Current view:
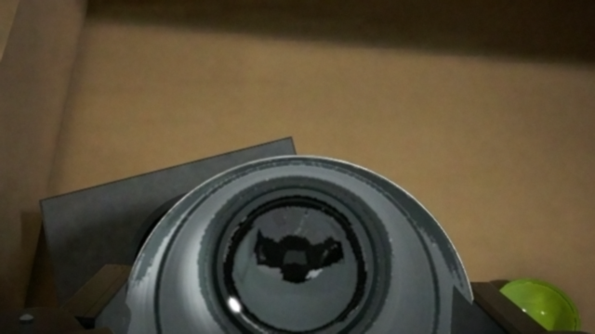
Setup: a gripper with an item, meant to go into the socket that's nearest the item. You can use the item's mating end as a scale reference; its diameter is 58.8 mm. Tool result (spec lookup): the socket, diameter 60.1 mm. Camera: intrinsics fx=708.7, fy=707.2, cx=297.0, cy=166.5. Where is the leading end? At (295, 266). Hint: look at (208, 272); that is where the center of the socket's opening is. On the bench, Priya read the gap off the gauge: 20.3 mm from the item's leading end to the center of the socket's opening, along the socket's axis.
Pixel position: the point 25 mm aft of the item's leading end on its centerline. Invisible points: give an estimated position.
(295, 277)
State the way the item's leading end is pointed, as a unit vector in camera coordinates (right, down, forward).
[-0.01, 0.01, 1.00]
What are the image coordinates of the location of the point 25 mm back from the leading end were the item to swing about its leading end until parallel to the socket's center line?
(294, 259)
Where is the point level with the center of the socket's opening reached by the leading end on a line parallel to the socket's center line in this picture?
(296, 270)
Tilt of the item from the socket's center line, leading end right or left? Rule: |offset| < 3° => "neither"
neither
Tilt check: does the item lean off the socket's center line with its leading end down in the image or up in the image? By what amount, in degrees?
12° up
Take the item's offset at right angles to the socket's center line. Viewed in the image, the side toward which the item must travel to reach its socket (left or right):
Left
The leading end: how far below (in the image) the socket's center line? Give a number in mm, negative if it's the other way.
-0.5
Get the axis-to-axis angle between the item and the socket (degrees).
12
